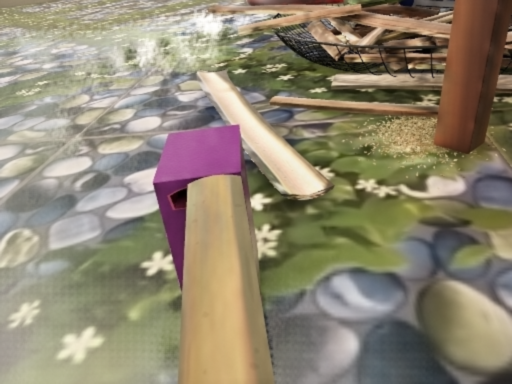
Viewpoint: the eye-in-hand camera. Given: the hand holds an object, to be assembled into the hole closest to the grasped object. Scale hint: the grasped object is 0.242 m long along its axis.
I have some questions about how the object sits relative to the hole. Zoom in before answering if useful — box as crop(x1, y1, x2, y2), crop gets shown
crop(100, 100, 350, 350)
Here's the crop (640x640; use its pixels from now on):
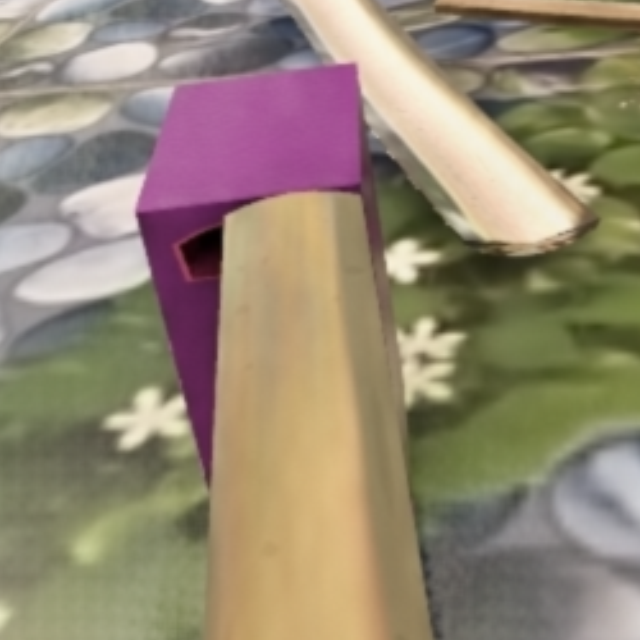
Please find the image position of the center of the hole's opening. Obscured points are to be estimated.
(255, 244)
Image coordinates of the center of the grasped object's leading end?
(294, 211)
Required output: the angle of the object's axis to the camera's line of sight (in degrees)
28.4
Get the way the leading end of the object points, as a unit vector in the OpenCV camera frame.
[-0.10, -0.49, 0.86]
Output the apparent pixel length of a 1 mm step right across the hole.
6.0
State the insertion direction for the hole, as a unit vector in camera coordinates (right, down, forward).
[-0.04, -0.48, 0.87]
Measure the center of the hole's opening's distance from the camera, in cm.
20.0 cm
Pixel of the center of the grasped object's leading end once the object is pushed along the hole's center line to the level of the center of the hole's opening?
(295, 196)
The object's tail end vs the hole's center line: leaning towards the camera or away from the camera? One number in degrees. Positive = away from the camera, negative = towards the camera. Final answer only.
0.2
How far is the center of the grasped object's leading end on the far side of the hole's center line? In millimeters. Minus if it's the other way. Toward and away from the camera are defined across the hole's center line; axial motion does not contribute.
-9.8
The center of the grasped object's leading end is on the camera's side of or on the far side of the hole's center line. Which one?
camera's side
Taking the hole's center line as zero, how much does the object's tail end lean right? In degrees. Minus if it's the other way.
3.5
